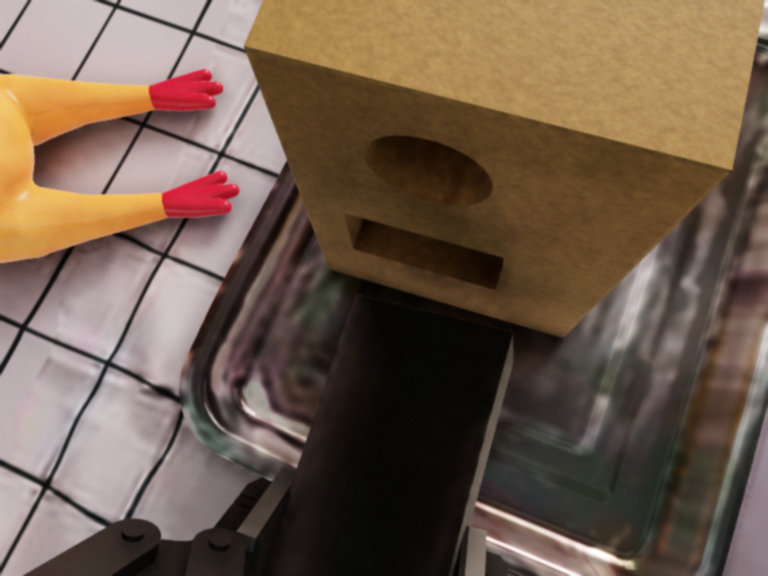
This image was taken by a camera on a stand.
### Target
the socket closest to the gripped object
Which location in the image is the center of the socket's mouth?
(423, 253)

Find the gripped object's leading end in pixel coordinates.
(437, 327)

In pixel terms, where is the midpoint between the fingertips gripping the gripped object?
(373, 534)

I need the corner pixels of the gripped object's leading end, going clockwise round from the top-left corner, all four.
(355, 292), (515, 329), (513, 361), (372, 326)

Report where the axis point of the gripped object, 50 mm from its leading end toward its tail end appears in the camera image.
(389, 487)

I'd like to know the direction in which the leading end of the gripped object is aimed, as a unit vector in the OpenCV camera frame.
[0.30, -0.89, 0.34]

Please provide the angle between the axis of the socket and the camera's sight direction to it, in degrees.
71.0°

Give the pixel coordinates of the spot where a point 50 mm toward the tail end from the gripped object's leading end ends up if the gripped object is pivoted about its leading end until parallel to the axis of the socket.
(388, 487)

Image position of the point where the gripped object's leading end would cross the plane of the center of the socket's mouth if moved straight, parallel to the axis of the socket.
(455, 268)

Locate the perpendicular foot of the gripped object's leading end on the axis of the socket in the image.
(404, 313)

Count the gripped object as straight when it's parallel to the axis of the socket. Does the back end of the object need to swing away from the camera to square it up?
Yes

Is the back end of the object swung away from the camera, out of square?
No

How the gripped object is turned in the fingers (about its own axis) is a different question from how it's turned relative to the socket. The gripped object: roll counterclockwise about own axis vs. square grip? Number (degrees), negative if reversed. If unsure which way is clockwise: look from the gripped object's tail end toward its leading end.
8.9

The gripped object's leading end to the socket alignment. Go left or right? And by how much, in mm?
left, 10.8 mm

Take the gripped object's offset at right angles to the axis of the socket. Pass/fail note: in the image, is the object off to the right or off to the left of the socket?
Off to the right

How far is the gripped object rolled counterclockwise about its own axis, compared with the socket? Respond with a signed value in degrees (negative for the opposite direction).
8.8

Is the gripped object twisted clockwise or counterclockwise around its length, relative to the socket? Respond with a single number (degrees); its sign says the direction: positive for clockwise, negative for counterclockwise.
-8.8

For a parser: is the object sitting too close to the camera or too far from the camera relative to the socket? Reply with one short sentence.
It is too far from the camera.

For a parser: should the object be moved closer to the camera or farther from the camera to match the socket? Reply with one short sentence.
It should be moved closer to the camera.
